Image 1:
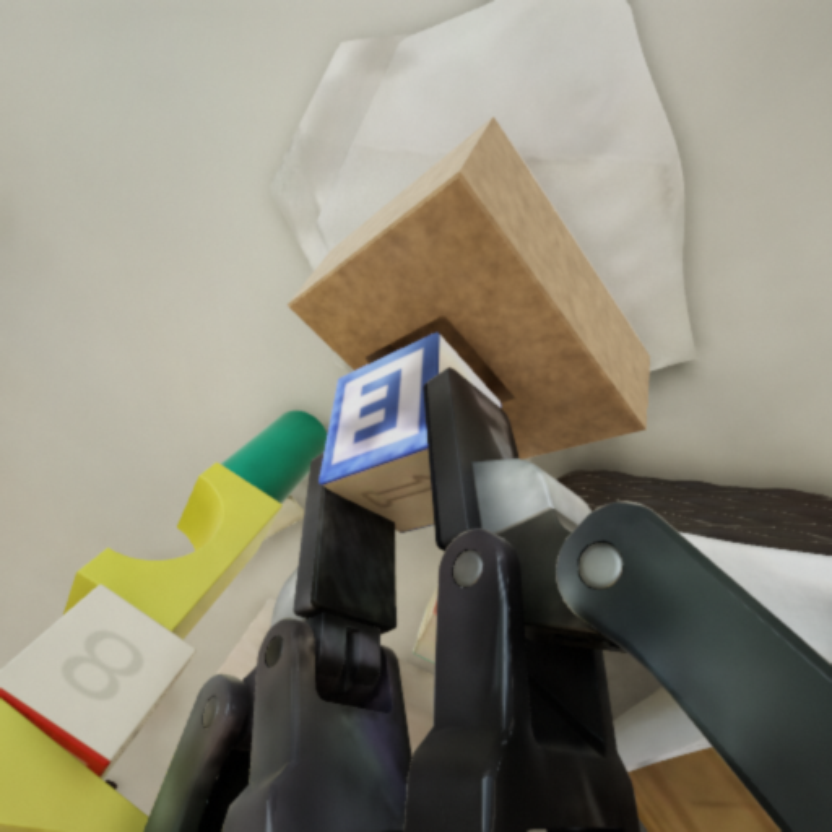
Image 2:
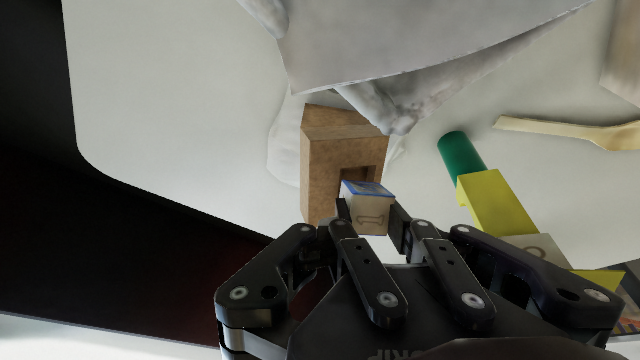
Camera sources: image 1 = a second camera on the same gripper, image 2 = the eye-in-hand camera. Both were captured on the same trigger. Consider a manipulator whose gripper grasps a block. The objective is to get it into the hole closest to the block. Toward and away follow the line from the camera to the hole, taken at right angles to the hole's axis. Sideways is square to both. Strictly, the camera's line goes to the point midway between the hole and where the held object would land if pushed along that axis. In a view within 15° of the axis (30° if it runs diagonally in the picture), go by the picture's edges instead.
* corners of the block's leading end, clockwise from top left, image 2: (341, 179), (379, 182), (371, 217), (335, 215)
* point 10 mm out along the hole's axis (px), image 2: (361, 190)

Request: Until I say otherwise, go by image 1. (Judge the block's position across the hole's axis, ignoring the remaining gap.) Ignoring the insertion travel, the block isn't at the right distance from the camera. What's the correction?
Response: Move it farther from the camera.

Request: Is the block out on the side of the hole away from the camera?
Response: No
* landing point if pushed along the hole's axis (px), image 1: (435, 357)
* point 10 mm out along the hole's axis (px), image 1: (426, 402)
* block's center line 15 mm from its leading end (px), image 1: (417, 439)

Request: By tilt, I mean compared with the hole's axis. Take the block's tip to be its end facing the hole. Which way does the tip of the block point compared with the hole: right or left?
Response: Left

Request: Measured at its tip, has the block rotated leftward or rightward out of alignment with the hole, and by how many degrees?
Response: Leftward, 16°
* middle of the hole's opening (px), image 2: (356, 183)
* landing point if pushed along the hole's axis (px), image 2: (350, 190)
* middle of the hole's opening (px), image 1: (437, 377)
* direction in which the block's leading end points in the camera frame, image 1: [0.05, -0.80, 0.60]
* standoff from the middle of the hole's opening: 1.3 cm

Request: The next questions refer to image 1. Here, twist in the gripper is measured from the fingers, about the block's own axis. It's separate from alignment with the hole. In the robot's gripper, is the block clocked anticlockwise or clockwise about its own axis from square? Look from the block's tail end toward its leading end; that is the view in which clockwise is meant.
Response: clockwise
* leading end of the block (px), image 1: (420, 390)
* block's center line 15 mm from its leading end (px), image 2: (363, 206)

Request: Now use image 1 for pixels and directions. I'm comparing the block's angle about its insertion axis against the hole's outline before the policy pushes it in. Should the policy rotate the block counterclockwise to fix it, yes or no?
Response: Yes.

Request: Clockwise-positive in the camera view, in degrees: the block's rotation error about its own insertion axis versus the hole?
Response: 8°
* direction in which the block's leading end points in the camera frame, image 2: [-0.14, -0.29, 0.95]
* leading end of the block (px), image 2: (357, 199)
